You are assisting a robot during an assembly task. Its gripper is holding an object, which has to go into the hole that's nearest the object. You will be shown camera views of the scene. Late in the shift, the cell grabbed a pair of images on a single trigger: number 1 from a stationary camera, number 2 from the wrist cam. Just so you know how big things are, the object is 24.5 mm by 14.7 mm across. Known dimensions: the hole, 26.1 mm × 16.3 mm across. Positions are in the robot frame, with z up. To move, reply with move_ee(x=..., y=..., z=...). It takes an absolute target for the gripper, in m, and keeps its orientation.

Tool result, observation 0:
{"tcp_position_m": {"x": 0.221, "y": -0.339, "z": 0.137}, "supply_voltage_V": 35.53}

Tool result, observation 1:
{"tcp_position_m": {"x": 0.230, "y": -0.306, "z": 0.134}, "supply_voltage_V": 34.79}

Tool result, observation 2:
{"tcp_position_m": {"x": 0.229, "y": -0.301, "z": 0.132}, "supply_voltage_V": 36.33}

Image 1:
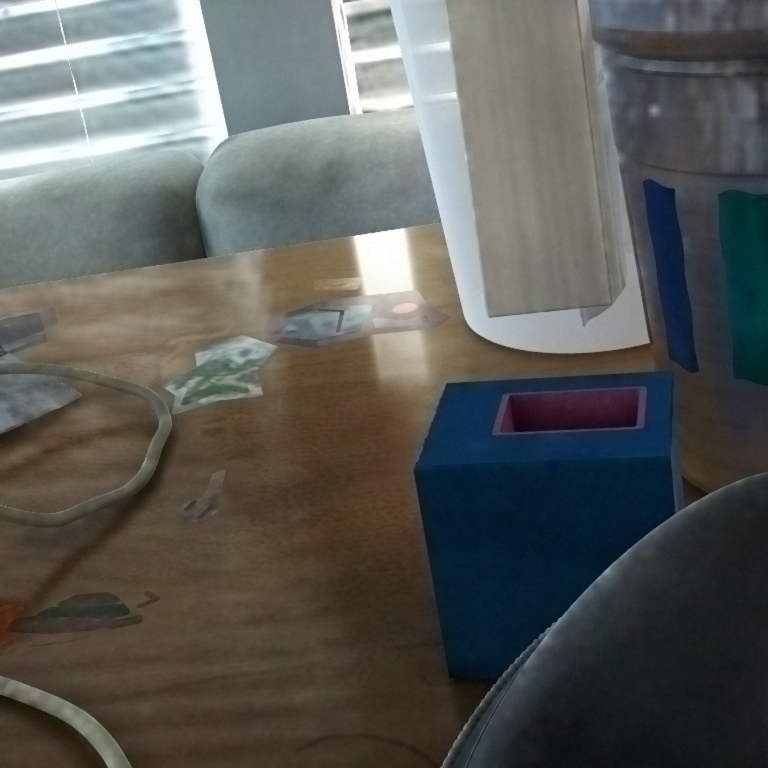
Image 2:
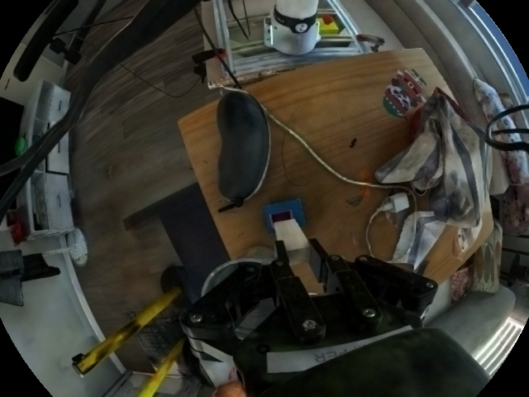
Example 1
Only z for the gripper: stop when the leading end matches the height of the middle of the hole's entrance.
move_ee(x=0.229, y=-0.301, z=0.113)

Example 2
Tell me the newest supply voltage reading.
36.33 V
